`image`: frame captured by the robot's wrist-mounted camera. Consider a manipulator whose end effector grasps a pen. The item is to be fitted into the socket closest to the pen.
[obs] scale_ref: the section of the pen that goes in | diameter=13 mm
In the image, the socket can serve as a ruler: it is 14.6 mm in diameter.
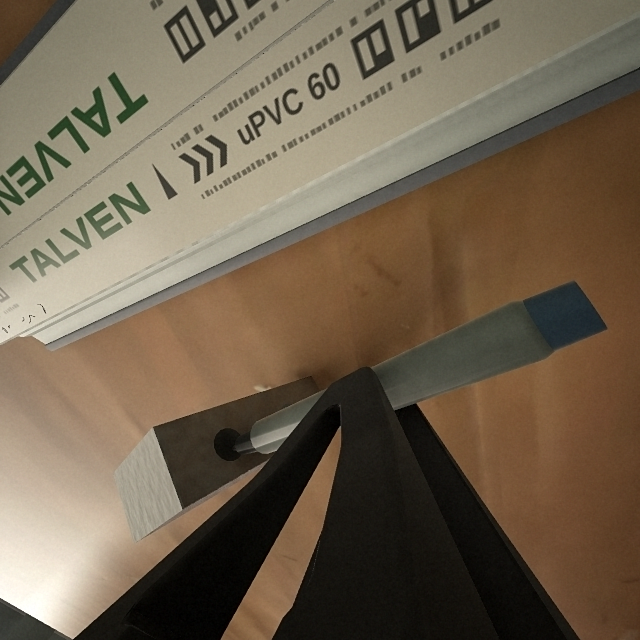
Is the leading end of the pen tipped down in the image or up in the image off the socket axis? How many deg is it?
Up, 9°
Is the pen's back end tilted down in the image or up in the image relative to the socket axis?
Down
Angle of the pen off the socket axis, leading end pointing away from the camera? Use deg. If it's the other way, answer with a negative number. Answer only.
5
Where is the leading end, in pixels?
(233,448)
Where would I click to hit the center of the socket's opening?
(229,444)
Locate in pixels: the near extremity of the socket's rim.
(216,453)
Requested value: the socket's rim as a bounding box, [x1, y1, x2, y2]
[213, 428, 243, 461]
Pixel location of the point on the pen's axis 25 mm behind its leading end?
(265,435)
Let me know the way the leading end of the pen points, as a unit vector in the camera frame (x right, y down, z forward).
[-0.68, 0.45, 0.58]
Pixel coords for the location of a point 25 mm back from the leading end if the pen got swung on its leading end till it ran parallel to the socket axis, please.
(264,424)
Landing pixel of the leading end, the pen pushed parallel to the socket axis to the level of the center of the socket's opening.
(232,449)
